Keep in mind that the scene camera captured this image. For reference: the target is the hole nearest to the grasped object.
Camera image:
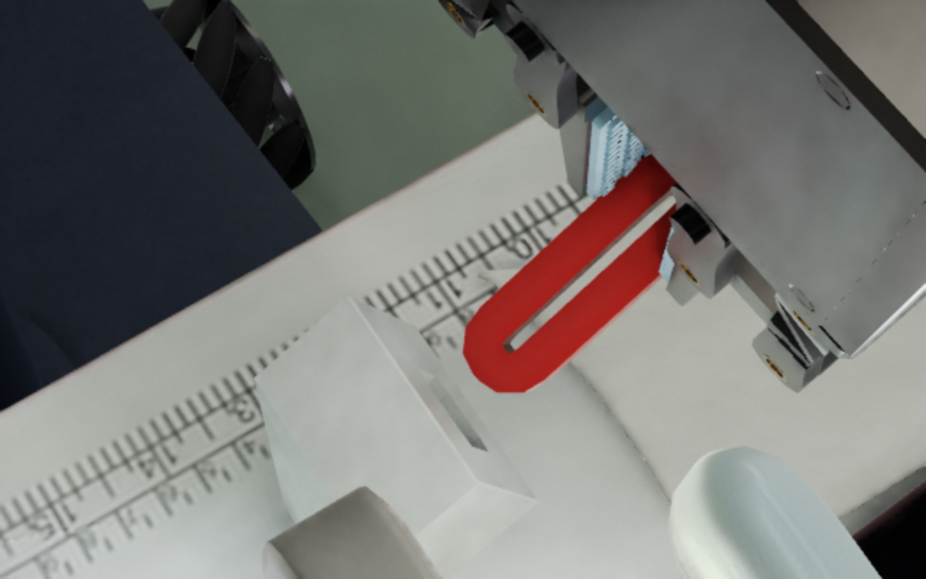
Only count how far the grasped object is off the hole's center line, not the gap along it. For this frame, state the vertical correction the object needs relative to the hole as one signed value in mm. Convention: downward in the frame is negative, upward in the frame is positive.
-1.8 mm
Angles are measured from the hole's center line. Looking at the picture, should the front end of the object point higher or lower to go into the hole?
higher
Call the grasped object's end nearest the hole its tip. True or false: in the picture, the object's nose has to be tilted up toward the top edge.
True
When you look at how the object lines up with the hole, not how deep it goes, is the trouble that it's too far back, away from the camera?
Yes
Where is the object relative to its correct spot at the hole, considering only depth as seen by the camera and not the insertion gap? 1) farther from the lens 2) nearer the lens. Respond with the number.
1
